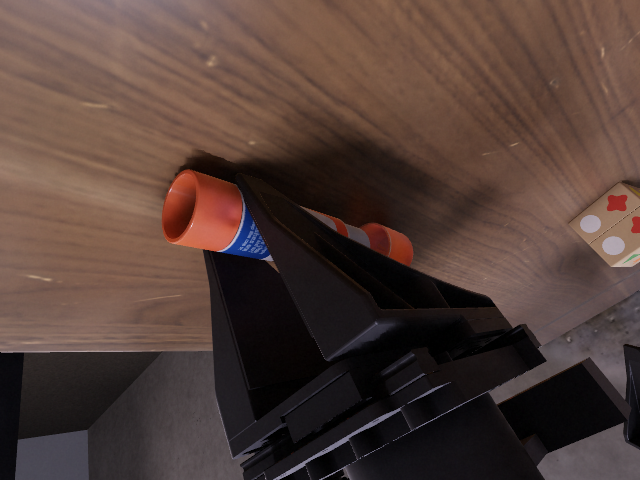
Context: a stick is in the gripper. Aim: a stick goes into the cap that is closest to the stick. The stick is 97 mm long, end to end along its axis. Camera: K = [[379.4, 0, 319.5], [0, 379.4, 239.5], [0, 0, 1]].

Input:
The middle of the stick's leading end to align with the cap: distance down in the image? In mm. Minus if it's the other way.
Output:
-4
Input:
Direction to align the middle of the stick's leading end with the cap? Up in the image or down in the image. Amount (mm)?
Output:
up, 4 mm
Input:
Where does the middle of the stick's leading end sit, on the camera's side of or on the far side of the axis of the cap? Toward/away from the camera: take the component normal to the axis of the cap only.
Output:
far side
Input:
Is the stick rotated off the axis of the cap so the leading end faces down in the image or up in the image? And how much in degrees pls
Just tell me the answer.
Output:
up, 1°
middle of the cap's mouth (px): [368, 246]
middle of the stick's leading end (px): [351, 249]
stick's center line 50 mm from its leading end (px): [280, 231]
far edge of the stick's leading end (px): [335, 244]
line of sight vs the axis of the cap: 37°
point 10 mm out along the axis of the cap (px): [357, 243]
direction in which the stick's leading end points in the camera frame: [0.68, 0.18, 0.71]
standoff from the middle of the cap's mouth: 10 mm
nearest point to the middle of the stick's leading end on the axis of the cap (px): [357, 243]
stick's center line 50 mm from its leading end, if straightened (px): [281, 229]
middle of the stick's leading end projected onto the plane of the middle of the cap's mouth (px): [363, 253]
